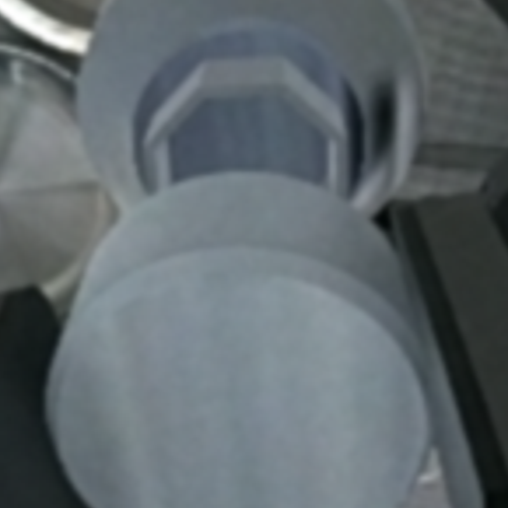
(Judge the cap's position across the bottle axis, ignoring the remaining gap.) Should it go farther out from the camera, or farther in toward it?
Farther in toward the camera, 2 mm.
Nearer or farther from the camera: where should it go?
nearer
